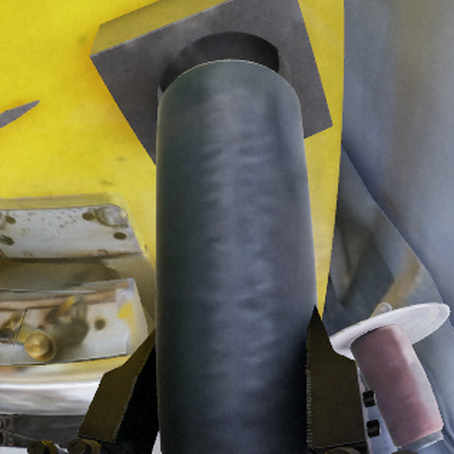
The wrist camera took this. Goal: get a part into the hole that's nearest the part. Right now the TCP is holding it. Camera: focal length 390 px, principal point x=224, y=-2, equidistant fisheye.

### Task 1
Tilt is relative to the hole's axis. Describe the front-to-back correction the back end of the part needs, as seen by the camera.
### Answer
Leaning toward the camera
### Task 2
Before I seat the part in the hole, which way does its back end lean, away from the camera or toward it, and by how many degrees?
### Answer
Away from the camera, by 7 degrees.
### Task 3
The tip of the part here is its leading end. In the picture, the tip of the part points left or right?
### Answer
right
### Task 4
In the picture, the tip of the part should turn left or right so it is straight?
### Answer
left
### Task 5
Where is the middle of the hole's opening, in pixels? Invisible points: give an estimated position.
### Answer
x=226, y=94
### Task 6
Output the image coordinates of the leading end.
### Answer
x=229, y=111
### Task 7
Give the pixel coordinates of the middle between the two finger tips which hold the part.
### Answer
x=239, y=313
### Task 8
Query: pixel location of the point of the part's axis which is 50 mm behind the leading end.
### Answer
x=231, y=189
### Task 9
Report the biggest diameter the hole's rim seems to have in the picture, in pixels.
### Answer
136 px
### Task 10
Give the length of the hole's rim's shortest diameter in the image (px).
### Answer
113 px
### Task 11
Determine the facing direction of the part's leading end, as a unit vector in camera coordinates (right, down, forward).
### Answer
[-0.01, -0.47, 0.88]
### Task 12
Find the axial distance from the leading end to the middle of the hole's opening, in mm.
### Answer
16.1 mm
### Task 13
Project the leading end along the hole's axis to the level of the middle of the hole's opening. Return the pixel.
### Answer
x=224, y=95
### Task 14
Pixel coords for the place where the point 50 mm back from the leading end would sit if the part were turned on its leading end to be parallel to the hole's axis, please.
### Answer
x=249, y=176
